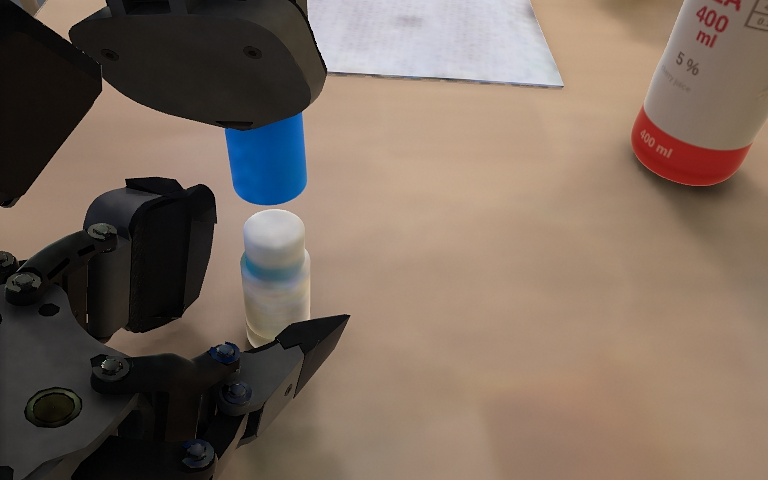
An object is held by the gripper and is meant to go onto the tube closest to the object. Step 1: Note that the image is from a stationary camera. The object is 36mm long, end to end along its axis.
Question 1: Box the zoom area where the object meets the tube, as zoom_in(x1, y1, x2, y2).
zoom_in(180, 90, 370, 280)
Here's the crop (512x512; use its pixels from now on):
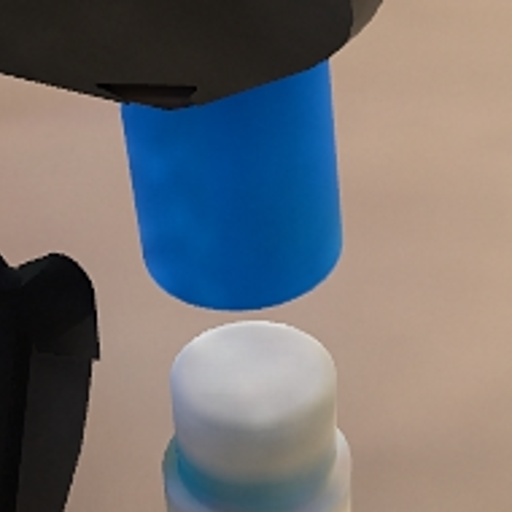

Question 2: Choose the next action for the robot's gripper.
Swing the object's top 3 deg right, pivoting on its bottom. Then guide it straight on.

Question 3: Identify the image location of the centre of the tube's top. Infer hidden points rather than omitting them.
(253, 370)

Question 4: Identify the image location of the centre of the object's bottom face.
(243, 247)

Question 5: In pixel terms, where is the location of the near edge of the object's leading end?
(246, 311)

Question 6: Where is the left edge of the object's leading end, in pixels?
(143, 254)

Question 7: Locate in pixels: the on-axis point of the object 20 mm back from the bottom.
(228, 113)

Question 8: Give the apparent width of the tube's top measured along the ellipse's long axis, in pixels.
167 px

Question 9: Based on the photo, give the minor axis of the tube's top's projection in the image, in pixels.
112 px

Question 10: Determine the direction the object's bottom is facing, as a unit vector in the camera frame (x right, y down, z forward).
[-0.03, 0.72, 0.69]

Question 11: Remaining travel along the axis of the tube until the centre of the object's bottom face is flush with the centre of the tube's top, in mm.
20.9 mm

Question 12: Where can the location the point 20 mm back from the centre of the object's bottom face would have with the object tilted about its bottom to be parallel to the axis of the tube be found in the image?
(237, 114)

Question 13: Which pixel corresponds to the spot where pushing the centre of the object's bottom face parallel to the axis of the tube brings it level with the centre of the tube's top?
(249, 368)

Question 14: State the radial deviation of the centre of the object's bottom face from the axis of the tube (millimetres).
0.6 mm
